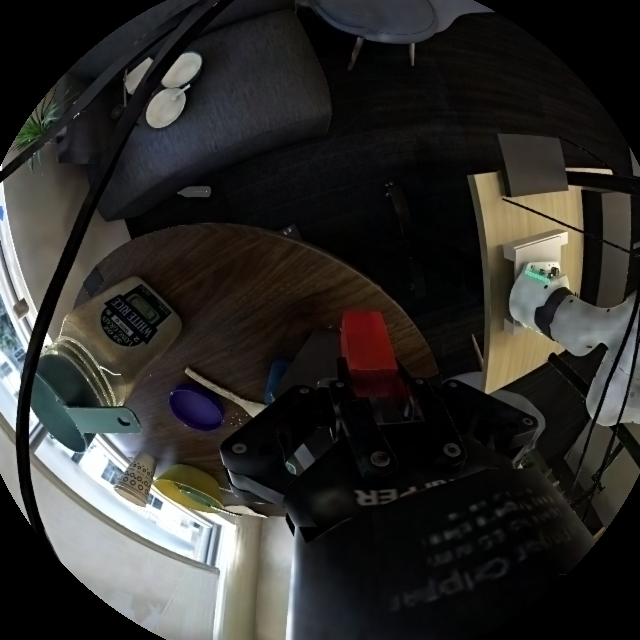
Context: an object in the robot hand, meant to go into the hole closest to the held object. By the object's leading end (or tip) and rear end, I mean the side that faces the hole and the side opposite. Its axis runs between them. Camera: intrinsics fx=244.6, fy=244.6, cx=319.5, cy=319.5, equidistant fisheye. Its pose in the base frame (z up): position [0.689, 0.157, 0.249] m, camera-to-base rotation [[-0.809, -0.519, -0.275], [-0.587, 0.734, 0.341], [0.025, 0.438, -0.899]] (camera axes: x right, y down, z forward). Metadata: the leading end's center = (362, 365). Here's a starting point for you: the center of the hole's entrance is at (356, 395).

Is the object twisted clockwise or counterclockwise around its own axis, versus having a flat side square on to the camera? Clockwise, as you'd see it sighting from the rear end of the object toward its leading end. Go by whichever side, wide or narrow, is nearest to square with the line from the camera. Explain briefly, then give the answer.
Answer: Across its leading end, its midline runs from (342, 364) to (380, 364)
Square to the camera, that would run from (343, 361) to (381, 368)
So it's rolled about 15° counterclockwise
Answer: Counterclockwise
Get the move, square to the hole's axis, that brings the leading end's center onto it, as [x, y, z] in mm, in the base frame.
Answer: [0.9, 0.6, 5.4]
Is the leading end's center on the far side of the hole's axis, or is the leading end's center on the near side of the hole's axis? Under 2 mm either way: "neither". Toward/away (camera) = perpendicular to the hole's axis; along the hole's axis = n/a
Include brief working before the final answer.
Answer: Leading end at (362, 365), hole at (356, 395)
Gap along the axis ≈ 26.6 mm
Pushed straight in, it lands at (357, 390)
Its miss has a component of 4.5 px to the far side
Scale that way ≈ 0.82 px/mm
Offset = 4.5 / 0.82 = 5.5 mm
Answer: Far side
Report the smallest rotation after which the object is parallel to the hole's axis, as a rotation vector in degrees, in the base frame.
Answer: [10, 6, -2]
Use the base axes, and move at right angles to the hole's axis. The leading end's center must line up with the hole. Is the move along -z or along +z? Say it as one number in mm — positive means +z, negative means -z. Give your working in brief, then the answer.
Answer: Move right ≈ 0.4 mm, along [-0.81, -0.52, 0.27]
Move to the far side ≈ -5.5 mm, along [-0.23, -0.15, -0.96]
z: 0.4 × 0.27 + -5.5 × -0.96 = 5.4 mm
Answer: 5.4
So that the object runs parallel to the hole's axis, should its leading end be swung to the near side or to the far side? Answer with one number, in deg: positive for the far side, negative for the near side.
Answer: -12
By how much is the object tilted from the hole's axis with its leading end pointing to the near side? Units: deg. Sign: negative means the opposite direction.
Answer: -12
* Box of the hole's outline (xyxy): [334, 371, 384, 425]
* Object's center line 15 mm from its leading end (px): (364, 350)
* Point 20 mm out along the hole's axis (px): (360, 376)
